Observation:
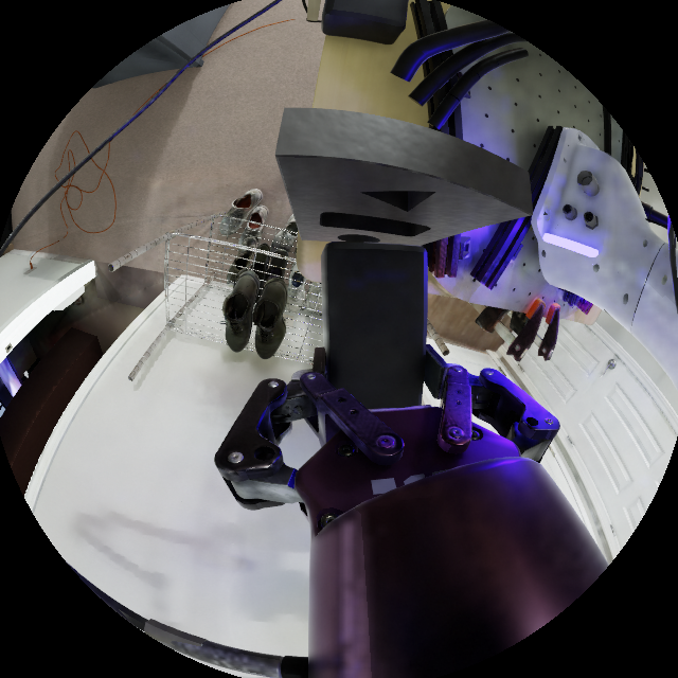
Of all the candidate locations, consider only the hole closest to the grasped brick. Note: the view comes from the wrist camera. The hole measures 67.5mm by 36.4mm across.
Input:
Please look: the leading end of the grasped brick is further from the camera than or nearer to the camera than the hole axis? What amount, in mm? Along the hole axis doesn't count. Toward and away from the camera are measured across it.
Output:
Can't tell exactly from this view: somewhere between 2.0 mm further and 13.0 mm further. A closer look or another angle would help.
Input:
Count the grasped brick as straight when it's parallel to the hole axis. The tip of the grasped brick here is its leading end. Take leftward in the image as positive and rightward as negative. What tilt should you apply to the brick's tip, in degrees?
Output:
-5°
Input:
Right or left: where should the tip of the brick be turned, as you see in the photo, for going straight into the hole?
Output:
right
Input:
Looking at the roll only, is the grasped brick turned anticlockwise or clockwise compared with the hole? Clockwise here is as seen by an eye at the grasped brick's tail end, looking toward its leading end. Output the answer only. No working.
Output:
clockwise
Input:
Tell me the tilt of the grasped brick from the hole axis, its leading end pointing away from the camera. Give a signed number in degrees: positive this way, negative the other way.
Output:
0
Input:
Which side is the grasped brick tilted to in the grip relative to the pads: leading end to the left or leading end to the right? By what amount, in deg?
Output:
0°
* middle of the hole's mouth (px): (373, 224)
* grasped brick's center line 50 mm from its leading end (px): (373, 322)
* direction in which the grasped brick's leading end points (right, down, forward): [-0.02, -0.98, -0.20]
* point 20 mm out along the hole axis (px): (371, 255)
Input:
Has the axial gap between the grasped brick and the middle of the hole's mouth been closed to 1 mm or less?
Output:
no
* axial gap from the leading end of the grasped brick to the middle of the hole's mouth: 13.4 mm
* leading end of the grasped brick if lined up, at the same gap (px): (372, 244)
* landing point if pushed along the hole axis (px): (373, 226)
